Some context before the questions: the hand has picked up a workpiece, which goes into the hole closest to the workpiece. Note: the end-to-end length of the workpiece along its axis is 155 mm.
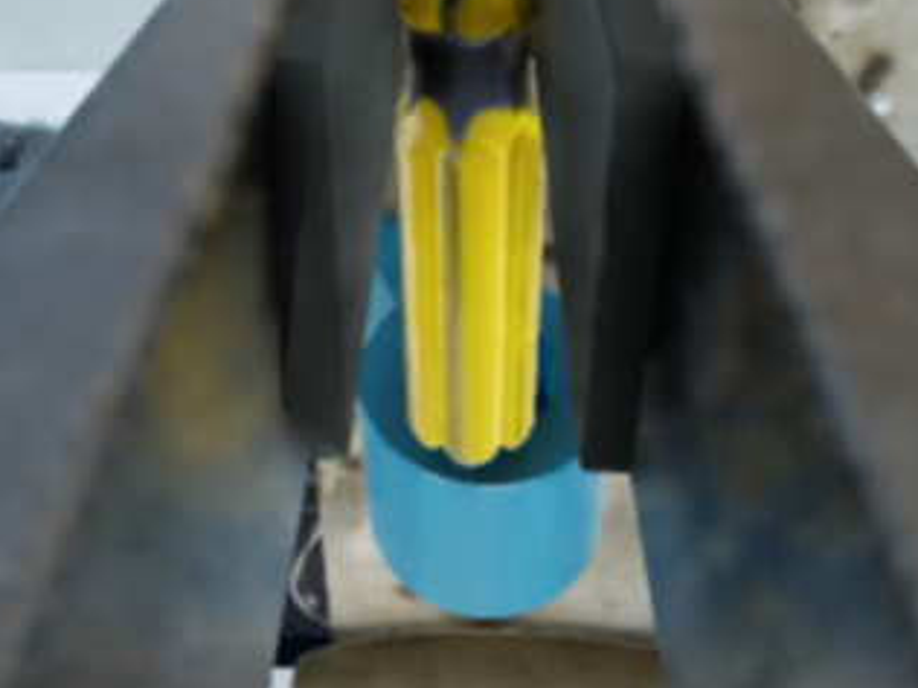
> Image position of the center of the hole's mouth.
(486, 368)
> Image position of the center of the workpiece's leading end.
(470, 417)
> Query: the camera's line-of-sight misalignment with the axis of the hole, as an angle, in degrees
40°
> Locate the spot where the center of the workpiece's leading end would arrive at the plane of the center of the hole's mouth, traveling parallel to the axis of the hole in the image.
(470, 435)
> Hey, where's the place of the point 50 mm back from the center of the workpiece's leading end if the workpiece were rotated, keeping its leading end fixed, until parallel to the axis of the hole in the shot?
(471, 108)
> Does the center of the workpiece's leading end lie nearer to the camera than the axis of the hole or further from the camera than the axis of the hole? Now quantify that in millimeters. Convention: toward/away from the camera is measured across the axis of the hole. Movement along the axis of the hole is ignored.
nearer, 11.0 mm
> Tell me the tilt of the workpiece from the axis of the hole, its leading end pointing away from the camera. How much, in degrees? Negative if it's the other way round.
-3
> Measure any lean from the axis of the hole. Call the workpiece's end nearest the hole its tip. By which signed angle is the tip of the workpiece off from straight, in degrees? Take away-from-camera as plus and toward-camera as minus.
-3°
